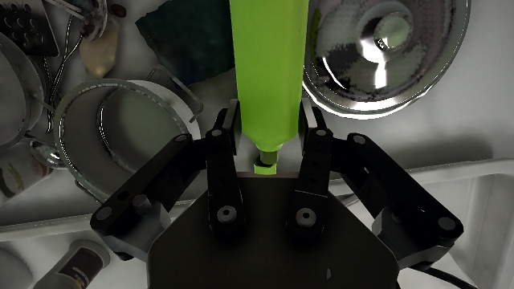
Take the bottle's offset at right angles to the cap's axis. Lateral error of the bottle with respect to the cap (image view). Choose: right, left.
Right
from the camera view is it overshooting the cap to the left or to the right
to the right
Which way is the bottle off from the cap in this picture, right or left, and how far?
Right, 3 mm
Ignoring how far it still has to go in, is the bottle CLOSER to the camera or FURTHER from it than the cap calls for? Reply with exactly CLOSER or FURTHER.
CLOSER
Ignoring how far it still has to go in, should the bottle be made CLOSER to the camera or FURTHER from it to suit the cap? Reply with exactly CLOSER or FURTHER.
FURTHER
